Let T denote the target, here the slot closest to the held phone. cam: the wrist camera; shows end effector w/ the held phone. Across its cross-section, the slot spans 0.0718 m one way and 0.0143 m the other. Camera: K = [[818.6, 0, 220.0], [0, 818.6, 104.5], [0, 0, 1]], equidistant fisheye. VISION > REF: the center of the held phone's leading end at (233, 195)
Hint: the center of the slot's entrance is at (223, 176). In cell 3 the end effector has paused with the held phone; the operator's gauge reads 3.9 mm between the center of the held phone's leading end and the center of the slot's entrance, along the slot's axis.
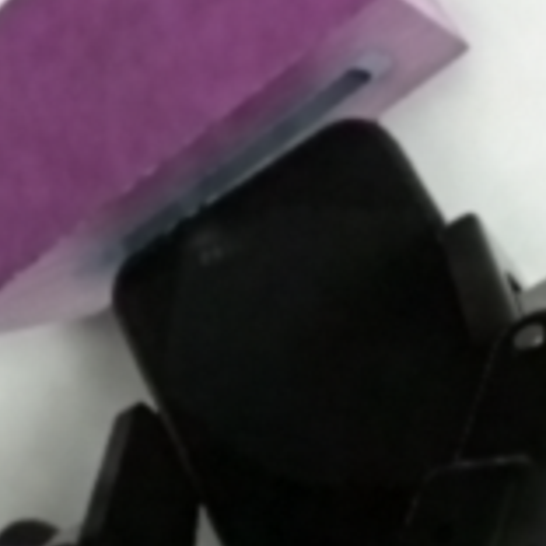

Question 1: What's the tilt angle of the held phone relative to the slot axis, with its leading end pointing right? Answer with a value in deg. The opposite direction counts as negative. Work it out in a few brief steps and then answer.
Leading end at (233, 195)
50 mm back along its center line: (349, 419)
If it were straight, that would be at (358, 413)
The difference has a component of 10.5 px left
At about 5.34 px/mm, that's 10.5 / 5.34 = 2.0 mm
Its rear end leans asin(2.0 / 50) = 2° that way, so its leading end points right
Answer: 2

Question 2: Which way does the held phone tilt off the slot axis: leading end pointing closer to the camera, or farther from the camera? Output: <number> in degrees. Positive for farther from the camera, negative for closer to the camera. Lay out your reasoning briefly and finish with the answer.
If it were straight, the held phone would be seen about 77° from end-on
It's seen about 70° from end-on
Its rear end leans 77 - 70 = 7° closer to the camera, so its leading end points farther from the camera
Answer: 7

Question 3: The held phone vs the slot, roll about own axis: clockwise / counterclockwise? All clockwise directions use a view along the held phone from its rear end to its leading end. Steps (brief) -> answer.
Across its leading end, its midline runs from (125, 266) to (351, 116)
Matched to the slot, that would run from (135, 266) to (345, 112)
So it's rolled about 7° clockwise
Answer: Clockwise
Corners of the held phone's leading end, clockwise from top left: (112, 264), (344, 110), (358, 121), (136, 267)
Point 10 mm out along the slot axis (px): (247, 219)
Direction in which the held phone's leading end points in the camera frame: [-0.42, -0.79, 0.44]
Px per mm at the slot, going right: 5.0
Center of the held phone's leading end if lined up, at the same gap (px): (232, 193)
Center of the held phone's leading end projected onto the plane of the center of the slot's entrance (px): (223, 179)
